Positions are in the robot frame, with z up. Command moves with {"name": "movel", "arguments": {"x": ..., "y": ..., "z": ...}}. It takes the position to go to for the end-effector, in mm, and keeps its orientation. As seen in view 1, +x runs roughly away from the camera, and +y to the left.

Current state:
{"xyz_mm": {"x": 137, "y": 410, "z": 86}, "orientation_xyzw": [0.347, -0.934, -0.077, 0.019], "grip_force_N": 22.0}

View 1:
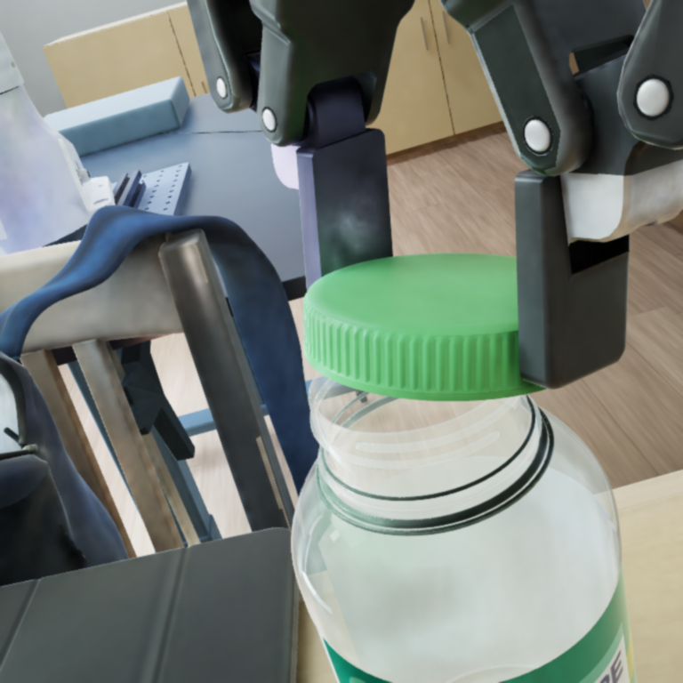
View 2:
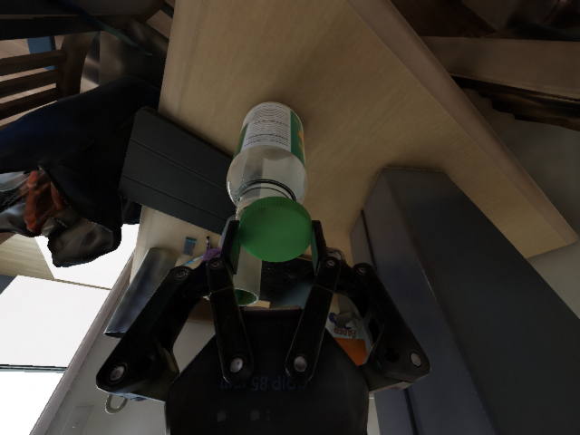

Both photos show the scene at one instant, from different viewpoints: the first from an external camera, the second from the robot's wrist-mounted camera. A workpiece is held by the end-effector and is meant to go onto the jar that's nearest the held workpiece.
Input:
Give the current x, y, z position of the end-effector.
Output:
{"x": 137, "y": 410, "z": 86}

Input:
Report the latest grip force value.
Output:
22.0 N

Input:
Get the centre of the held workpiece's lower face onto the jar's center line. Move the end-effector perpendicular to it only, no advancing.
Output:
{"name": "movel", "arguments": {"x": 143, "y": 419, "z": 86}}
